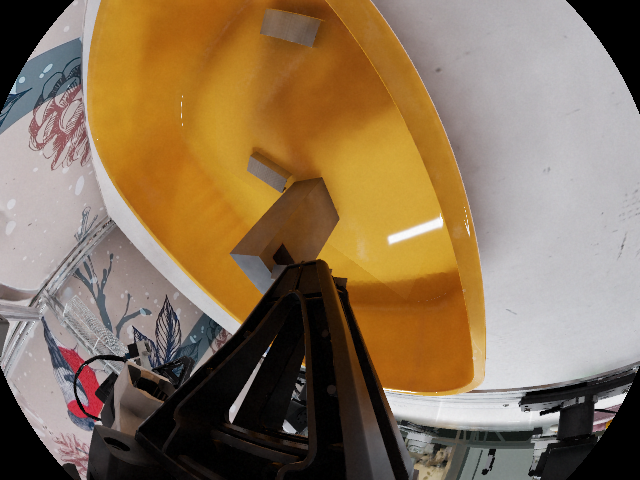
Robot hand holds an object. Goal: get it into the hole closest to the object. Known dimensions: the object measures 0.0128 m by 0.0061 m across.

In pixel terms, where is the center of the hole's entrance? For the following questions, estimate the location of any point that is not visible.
(285, 262)
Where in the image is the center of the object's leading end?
(282, 276)
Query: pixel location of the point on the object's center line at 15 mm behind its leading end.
(312, 279)
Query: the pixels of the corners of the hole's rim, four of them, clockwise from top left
(282, 243), (297, 267), (288, 281), (272, 257)
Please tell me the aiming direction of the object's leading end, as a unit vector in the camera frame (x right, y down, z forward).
[-0.84, 0.01, 0.54]
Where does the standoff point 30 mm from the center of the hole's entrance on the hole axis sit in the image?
(349, 267)
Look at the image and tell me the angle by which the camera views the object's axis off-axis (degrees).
48.6
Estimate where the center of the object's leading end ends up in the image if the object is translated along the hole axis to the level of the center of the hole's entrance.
(280, 275)
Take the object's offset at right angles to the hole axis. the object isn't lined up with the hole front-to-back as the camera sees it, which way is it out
forward, toward the camera
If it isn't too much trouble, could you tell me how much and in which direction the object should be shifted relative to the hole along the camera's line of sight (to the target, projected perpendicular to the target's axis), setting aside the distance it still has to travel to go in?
2.7 mm away from the camera
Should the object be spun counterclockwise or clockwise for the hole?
Clockwise
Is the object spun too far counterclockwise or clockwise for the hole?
Counterclockwise
